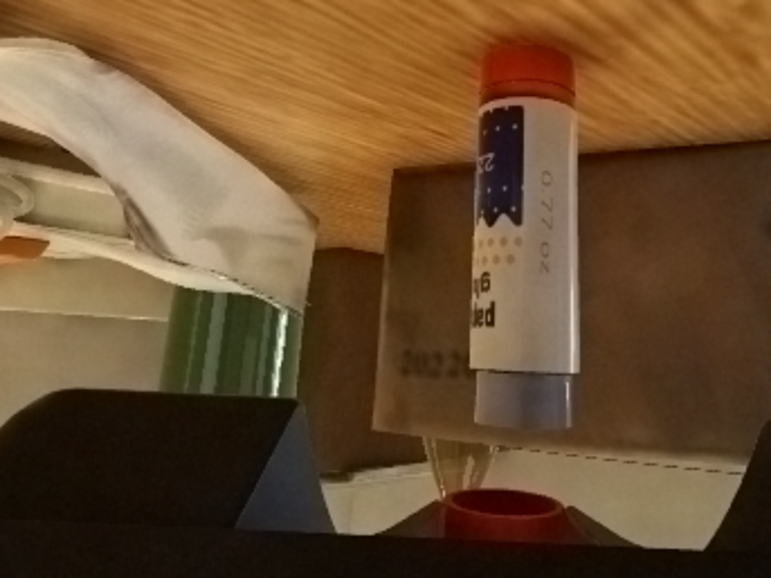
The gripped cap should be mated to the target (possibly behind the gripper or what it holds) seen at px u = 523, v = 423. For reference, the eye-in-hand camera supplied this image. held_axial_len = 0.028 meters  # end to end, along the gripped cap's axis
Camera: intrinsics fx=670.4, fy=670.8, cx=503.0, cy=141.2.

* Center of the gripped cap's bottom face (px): (504, 501)
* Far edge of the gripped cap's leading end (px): (505, 488)
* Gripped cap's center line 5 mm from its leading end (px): (502, 527)
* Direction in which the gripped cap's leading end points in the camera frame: [0.06, -0.96, 0.28]
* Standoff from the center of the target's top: 16 mm
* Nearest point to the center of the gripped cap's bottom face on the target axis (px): (520, 502)
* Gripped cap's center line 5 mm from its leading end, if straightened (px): (503, 527)
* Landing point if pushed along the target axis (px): (507, 423)
